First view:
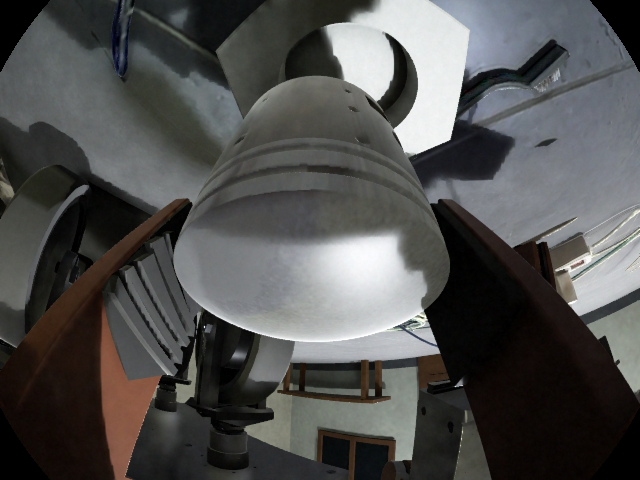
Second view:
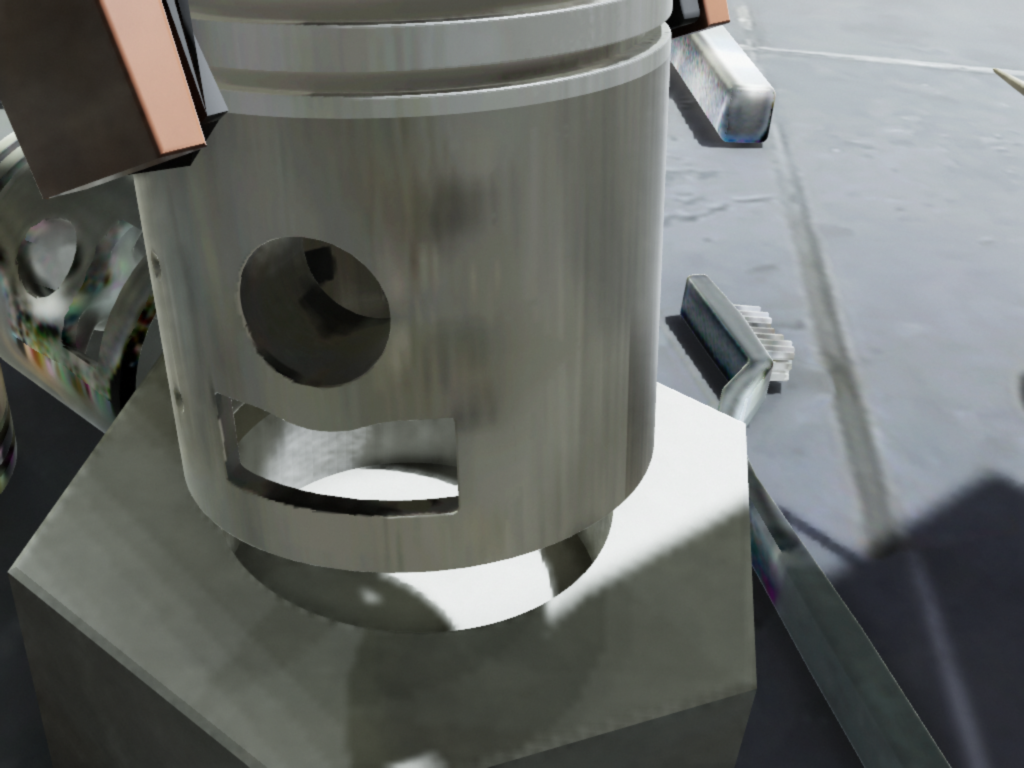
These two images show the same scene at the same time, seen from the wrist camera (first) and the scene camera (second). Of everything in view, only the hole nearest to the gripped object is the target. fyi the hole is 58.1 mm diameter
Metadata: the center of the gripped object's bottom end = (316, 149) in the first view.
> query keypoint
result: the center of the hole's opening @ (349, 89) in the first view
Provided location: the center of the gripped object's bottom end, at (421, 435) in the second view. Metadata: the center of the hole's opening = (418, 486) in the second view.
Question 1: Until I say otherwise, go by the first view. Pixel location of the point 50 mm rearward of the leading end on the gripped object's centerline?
(311, 260)
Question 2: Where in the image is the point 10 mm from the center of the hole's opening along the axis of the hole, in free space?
(350, 99)
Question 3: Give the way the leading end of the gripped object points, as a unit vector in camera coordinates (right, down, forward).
[0.01, -0.77, 0.64]
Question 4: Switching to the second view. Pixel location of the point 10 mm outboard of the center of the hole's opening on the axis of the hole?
(420, 432)
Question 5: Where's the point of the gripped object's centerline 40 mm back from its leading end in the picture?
(401, 113)
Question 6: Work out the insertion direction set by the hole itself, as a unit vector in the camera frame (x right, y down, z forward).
[-0.07, 0.82, 0.57]
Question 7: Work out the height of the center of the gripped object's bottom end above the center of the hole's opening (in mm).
24 mm
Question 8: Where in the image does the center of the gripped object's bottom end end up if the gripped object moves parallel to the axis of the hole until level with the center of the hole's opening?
(416, 577)
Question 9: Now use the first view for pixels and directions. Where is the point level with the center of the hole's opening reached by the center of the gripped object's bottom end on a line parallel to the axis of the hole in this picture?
(318, 116)
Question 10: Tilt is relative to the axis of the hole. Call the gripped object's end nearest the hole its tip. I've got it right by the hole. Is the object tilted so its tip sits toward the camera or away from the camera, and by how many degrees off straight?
Tip away from the camera, 9°
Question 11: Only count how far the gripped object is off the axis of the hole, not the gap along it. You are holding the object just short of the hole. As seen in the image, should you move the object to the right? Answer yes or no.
Yes
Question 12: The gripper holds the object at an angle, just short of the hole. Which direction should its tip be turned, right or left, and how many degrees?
Right, 2 degrees
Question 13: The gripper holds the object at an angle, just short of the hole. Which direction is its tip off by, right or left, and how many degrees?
Left, 2 degrees
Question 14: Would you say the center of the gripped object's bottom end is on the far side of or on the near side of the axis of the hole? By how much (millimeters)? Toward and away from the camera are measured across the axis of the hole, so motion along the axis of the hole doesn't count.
Far side, 14 mm
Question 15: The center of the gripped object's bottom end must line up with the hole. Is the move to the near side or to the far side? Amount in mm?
Near side, 14 mm
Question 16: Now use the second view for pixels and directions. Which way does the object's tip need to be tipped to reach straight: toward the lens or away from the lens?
Away from the lens, by 8°.
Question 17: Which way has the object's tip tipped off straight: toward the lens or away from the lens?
Toward the lens, by 8°.
